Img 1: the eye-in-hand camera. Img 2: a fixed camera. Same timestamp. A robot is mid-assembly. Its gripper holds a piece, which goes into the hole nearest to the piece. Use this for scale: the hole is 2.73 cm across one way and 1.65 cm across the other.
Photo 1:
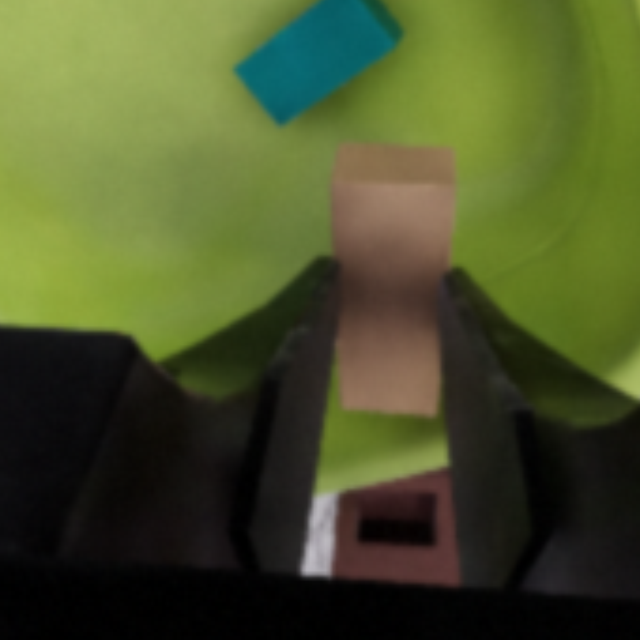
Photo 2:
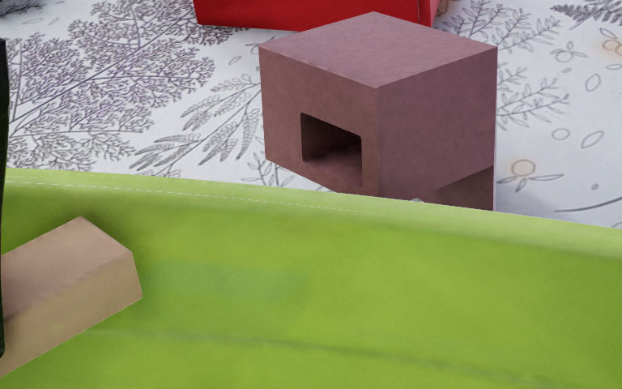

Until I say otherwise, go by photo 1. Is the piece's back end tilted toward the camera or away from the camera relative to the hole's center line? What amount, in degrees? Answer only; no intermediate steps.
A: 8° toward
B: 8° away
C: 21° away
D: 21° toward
B
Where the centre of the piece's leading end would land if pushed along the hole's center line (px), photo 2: (338, 169)

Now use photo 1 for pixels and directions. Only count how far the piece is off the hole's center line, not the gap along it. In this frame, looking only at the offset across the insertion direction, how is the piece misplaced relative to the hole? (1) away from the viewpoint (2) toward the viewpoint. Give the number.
1

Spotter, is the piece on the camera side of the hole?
No

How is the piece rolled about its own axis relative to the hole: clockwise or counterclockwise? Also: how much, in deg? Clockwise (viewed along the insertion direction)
Clockwise, 2°

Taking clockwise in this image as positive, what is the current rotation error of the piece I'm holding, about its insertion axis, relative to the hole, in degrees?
+2°
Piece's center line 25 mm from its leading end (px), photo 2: (25, 301)
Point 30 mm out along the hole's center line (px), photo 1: (397, 480)
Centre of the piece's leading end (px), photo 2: (112, 255)
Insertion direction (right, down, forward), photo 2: [0.77, -0.30, 0.56]

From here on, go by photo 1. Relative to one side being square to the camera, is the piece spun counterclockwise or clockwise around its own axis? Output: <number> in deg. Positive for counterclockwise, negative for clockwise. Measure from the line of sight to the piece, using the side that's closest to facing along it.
-3
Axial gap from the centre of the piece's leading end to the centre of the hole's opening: 75 mm
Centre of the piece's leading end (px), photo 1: (389, 389)
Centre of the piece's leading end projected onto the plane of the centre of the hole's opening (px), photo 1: (387, 498)
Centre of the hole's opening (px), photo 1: (396, 516)
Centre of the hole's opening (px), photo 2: (330, 149)
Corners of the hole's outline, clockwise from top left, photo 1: (357, 487), (436, 492), (437, 547), (353, 542)

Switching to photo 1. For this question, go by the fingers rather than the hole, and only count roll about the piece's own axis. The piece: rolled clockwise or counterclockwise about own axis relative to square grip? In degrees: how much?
Clockwise, 2°
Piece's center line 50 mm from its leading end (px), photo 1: (392, 252)
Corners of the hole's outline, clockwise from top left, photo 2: (300, 111), (361, 136), (362, 189), (302, 162)

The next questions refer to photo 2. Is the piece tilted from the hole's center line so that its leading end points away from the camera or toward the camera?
Toward

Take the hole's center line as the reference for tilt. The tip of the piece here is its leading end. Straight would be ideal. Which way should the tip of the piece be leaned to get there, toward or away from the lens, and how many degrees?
Away from the lens, 4°
